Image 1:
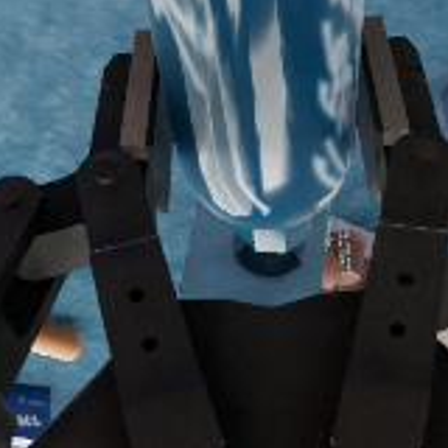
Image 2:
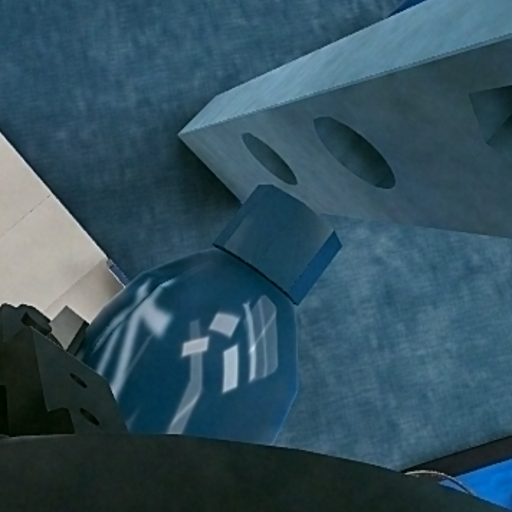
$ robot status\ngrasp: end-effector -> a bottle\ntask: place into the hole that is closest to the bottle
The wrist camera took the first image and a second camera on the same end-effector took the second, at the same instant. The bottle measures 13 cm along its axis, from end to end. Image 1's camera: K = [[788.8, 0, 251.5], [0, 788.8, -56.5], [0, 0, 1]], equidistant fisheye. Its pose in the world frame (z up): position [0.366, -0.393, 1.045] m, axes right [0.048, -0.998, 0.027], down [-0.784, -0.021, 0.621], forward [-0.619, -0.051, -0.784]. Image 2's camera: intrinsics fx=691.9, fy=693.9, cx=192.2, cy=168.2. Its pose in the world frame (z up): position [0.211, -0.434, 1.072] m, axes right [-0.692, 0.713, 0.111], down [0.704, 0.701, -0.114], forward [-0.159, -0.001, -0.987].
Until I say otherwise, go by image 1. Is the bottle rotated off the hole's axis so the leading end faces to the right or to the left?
Right
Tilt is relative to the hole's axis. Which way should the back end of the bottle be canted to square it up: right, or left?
It should be canted right.
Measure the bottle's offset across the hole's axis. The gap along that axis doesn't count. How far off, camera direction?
3.4 mm too close to the camera.
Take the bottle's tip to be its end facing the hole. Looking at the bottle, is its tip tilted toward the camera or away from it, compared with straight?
away
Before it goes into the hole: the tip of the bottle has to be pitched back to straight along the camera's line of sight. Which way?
Toward the lens
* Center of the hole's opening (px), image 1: (269, 243)
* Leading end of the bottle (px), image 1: (274, 220)
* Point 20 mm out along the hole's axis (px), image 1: (274, 208)
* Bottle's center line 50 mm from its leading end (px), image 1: (266, 108)
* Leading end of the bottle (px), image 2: (300, 214)
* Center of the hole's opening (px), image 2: (353, 152)
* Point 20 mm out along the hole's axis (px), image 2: (292, 217)
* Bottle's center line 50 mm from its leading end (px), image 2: (153, 412)
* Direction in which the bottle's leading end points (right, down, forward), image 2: [0.61, -0.77, 0.17]
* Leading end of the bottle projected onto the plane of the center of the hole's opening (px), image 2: (358, 151)
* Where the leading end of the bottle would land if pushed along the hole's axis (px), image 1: (269, 253)
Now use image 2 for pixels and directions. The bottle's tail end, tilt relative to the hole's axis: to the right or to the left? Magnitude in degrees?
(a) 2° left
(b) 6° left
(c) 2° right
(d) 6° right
d
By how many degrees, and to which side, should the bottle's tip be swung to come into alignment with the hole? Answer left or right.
6 degrees, right
